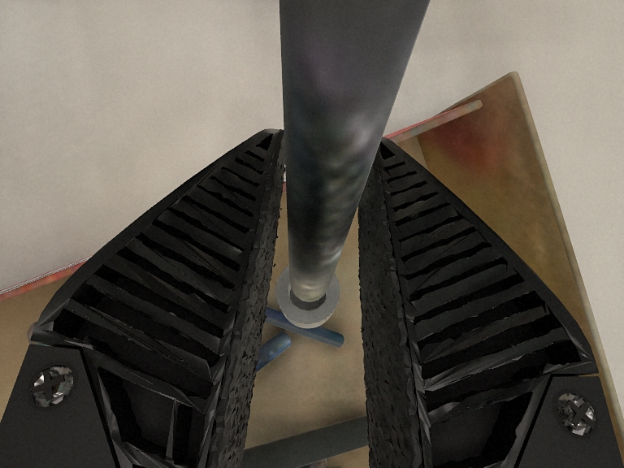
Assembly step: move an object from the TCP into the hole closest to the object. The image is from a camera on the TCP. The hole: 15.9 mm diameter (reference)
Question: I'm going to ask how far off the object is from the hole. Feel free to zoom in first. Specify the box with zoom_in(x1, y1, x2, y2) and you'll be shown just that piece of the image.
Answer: zoom_in(260, 240, 370, 350)
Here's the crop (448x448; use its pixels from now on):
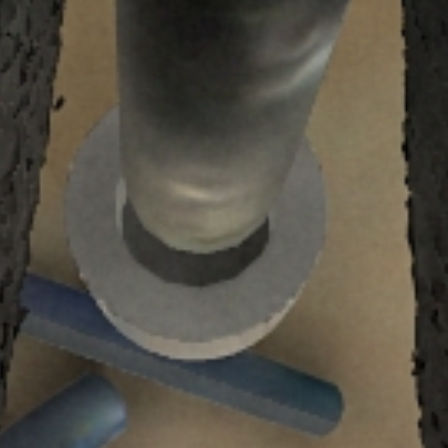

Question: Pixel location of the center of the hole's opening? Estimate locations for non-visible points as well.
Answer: (195, 205)

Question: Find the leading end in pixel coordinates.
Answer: (200, 183)

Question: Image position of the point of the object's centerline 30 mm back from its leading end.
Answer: (218, 71)

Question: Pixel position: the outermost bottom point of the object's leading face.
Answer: (201, 257)

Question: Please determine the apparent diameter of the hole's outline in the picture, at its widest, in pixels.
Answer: 163 px

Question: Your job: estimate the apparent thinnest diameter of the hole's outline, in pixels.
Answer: 158 px

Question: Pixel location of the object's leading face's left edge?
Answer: (126, 182)

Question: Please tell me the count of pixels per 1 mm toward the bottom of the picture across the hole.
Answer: 10.2

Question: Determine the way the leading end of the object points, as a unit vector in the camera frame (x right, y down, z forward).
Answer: [-0.05, 0.40, 0.91]

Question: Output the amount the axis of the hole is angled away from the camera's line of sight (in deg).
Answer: 9°

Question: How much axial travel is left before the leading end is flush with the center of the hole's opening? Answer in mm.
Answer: Can't tell exactly from nearly end-on: probably 1 to 16 mm. A side view would help.

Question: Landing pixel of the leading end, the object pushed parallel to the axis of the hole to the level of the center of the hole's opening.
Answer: (200, 201)

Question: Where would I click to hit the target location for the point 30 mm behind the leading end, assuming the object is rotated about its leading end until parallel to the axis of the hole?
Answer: (203, 107)

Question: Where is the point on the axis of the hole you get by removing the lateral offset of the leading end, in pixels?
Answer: (196, 187)

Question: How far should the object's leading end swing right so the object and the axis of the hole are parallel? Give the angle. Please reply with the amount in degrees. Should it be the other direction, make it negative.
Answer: 2

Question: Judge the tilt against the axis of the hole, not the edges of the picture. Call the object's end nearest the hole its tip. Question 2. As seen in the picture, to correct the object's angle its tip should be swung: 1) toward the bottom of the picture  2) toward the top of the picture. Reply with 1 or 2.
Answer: 2

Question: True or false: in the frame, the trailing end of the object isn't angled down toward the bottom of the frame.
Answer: True
